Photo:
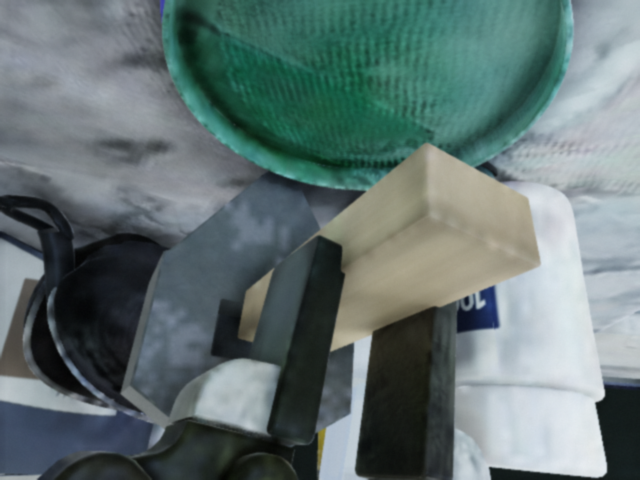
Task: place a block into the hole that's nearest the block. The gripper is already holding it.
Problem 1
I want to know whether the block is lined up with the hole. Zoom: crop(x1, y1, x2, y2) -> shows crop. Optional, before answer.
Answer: crop(130, 60, 490, 420)
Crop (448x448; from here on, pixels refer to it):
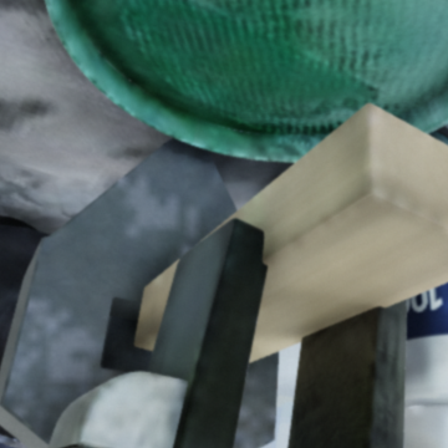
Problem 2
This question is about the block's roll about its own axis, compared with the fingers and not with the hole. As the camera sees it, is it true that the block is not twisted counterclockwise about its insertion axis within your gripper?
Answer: No
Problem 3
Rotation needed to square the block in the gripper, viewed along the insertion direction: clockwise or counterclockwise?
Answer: Clockwise
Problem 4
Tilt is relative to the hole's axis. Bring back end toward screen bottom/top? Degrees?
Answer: Toward screen bottom, 2°
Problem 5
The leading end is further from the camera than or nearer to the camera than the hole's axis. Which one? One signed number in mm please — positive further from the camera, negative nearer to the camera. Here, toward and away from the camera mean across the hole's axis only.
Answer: 6.3
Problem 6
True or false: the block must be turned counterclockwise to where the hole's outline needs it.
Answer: True
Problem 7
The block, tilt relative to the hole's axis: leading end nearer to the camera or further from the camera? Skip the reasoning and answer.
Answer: Nearer
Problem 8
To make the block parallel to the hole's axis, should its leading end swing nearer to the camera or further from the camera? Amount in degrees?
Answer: Further, 6°
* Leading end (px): (187, 329)
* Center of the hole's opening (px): (162, 341)
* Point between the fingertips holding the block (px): (292, 278)
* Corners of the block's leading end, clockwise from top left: (143, 286), (235, 314), (230, 371), (132, 346)
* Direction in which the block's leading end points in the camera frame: [-0.51, 0.41, 0.76]
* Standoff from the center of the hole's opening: 1.4 mm
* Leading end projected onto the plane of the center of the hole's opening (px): (185, 330)
